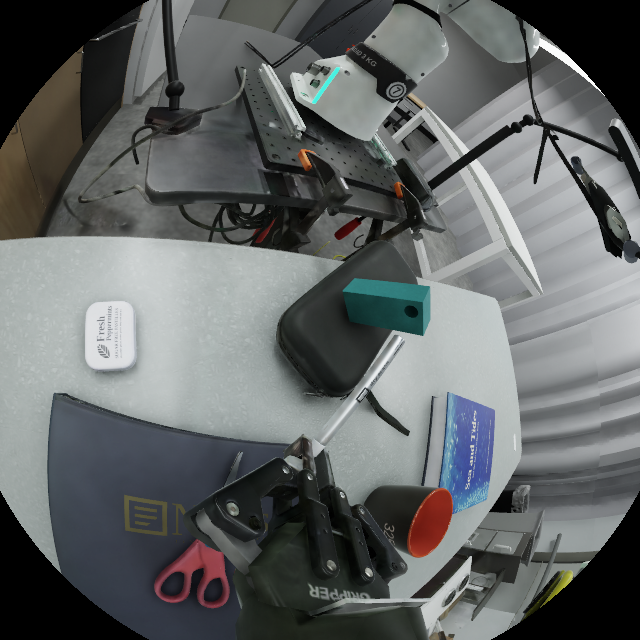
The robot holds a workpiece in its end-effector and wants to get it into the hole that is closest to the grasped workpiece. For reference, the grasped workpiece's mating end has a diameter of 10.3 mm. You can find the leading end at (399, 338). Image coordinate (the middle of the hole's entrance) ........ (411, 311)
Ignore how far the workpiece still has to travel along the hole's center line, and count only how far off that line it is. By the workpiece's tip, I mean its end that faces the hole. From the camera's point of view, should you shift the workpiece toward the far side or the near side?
The near side
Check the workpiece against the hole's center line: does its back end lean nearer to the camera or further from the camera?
Further
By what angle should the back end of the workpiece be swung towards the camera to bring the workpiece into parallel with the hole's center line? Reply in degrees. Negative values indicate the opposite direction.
23
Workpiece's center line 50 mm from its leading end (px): (361, 390)
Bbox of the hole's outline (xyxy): [404, 305, 418, 317]
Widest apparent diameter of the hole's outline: 15 px
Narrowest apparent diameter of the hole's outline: 11 px
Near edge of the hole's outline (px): (413, 306)
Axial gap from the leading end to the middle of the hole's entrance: 25.3 mm
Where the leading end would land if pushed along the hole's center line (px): (410, 319)
